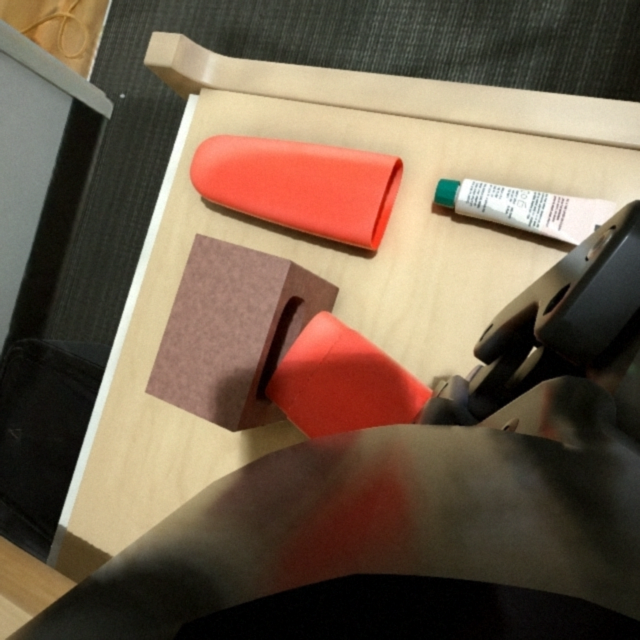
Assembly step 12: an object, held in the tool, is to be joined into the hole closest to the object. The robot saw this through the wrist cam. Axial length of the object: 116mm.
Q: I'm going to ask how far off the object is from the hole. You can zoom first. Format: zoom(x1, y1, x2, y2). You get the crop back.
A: zoom(210, 220, 450, 460)
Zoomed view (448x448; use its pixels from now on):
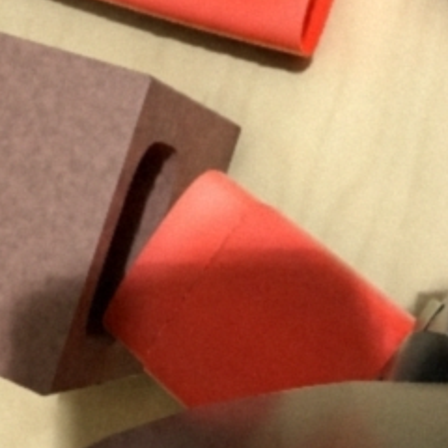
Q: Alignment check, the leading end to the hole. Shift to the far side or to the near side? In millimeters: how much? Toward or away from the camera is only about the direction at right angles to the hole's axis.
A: 0.3 mm to the near side
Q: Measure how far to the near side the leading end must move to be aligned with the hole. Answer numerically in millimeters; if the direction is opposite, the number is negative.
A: 0.3
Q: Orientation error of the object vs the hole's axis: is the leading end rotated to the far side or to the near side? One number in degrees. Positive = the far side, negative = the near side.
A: 3
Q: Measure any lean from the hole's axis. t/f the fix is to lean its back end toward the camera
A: false
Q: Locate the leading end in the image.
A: (164, 249)
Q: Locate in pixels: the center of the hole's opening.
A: (133, 245)
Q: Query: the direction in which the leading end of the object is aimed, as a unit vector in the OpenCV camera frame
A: [-0.72, -0.56, 0.41]
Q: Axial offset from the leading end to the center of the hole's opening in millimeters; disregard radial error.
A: 6.8 mm
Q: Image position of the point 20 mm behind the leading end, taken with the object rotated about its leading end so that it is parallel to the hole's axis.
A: (250, 280)
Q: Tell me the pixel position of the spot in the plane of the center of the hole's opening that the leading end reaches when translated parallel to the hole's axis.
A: (136, 239)
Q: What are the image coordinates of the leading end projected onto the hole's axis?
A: (161, 255)
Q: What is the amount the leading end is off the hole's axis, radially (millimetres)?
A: 1.5
